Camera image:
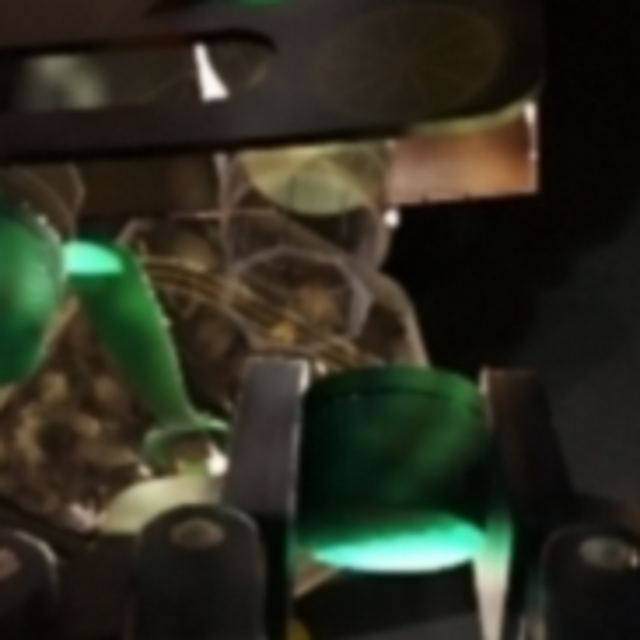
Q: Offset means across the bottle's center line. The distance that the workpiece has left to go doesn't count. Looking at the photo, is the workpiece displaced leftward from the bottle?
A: No
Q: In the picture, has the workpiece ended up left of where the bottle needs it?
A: No
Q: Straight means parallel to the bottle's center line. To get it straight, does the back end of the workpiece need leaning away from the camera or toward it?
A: Toward the camera
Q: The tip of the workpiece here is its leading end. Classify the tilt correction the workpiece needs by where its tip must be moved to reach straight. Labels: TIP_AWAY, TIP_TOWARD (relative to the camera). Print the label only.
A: TIP_AWAY
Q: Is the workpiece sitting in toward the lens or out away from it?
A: out
